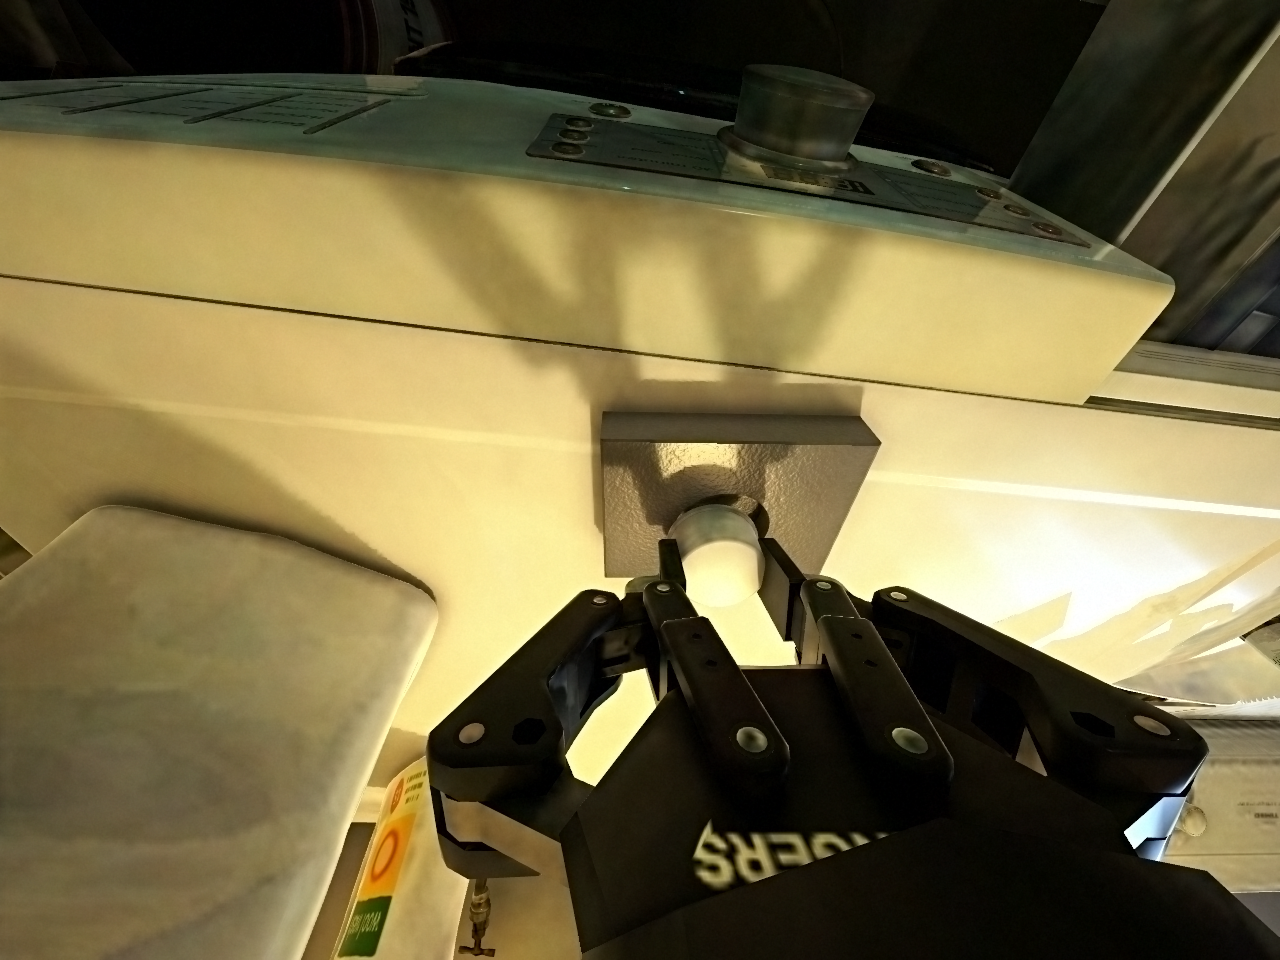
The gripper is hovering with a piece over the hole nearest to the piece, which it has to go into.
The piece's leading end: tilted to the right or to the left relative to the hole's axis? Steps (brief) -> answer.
Leading end at (711, 541)
20 mm back along its center line: (720, 574)
If it were straight, that would be at (719, 581)
The difference has a component of 1.8 px to the right
At about 2.69 px/mm, that's 1.8 / 2.69 = 0.7 mm
Its tail end leans asin(0.7 / 20) = 2° that way, so its leading end points to the left
Final answer: Left
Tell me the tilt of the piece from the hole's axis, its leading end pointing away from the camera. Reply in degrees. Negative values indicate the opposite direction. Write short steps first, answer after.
If it were straight, the piece would be seen about 49° from end-on
It's seen about 38° from end-on
Its tail end leans 49 - 38 = 11° nearer to the camera, so its leading end points further from the camera
Final answer: 11
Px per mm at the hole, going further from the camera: 1.6
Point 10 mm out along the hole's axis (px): (725, 546)
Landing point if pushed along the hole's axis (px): (709, 531)
